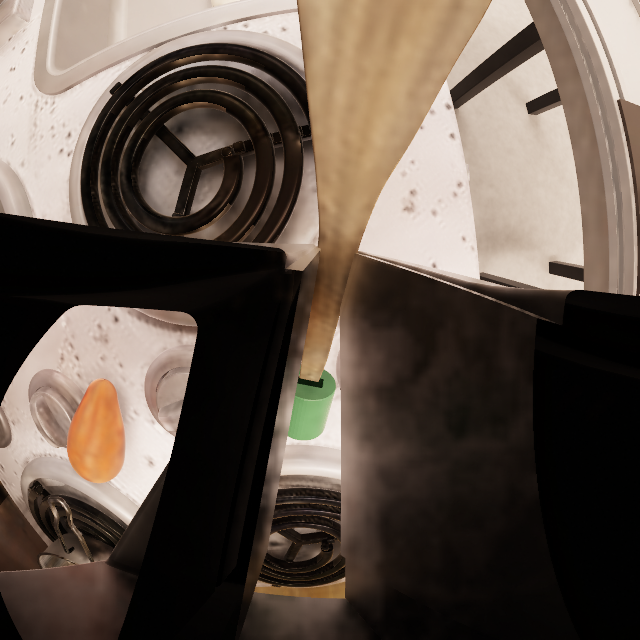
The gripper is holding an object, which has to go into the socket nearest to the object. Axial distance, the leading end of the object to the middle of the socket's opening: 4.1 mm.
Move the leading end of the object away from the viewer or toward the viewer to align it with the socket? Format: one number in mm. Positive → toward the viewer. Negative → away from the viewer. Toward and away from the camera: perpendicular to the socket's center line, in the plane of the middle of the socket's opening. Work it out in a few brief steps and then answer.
Leading end at x=309, y=376, socket at x=309, y=380
Gap along the axis ≈ 4.1 mm
Pushed straight in, it lands at x=307, y=385
Its miss has a component of 4.2 px toward the viewer
Scale that way ≈ 1.65 px/mm
Offset = 4.2 / 1.65 = 2.5 mm
Final answer: -2.5

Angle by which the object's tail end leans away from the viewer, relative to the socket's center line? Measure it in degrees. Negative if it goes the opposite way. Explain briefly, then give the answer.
If it were straight, the object would be seen about 51° from end-on
It's seen about 27° from end-on
Its tail end leans 51 - 27 = 24° toward the viewer, so its leading end points away from the viewer
Final answer: -24

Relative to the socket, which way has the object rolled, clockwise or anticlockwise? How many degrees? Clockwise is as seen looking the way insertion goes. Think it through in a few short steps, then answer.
Across its leading end, its midline runs from x=299, y=374 to x=319, y=379
Matched to the socket, that would run from x=299, y=375 to x=319, y=378
So it's rolled about 1° clockwise
Final answer: 1 degree clockwise
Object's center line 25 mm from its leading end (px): x=317, y=341
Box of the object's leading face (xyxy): [299, 371, 320, 382]
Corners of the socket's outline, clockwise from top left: x=296, y=373, x=323, y=379, x=322, y=388, x=294, y=382
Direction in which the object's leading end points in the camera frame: [-0.12, 0.60, 0.79]
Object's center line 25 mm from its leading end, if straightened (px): x=321, y=320
